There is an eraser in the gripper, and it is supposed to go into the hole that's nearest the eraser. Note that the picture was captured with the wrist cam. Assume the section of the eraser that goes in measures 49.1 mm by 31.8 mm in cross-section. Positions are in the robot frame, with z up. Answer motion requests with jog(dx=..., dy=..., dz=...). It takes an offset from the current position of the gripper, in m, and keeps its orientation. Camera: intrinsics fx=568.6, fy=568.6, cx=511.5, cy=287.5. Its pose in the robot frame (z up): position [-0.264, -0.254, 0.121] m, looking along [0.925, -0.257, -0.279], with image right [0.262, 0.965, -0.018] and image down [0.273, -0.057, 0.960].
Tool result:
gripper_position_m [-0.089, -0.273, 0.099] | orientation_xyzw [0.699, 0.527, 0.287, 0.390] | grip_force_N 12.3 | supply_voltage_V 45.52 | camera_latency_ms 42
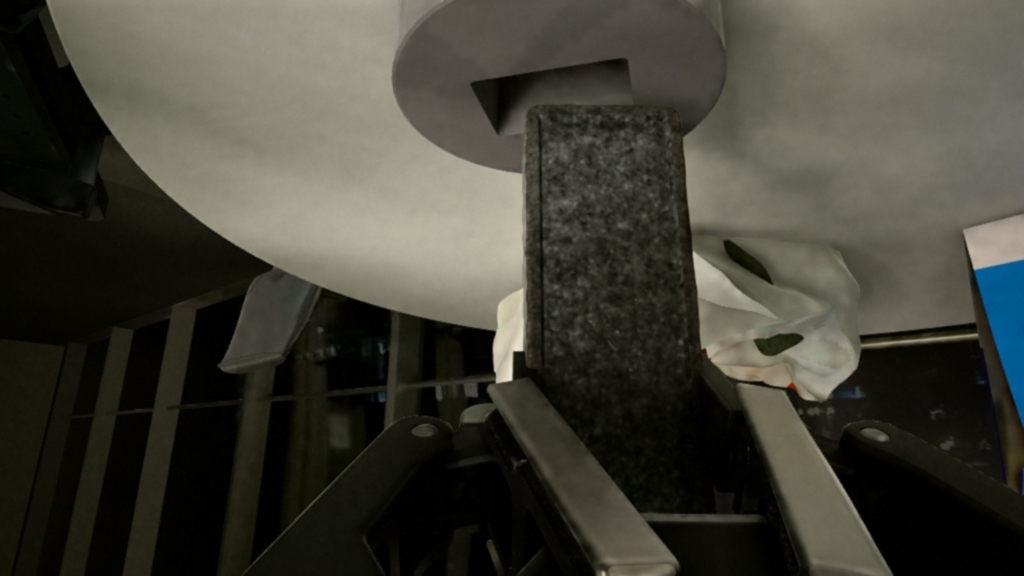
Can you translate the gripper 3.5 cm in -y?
jog(dx=0.000, dy=-0.035, dz=0.000)

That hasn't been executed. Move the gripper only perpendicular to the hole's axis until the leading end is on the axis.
jog(dx=-0.002, dy=-0.013, dz=0.000)
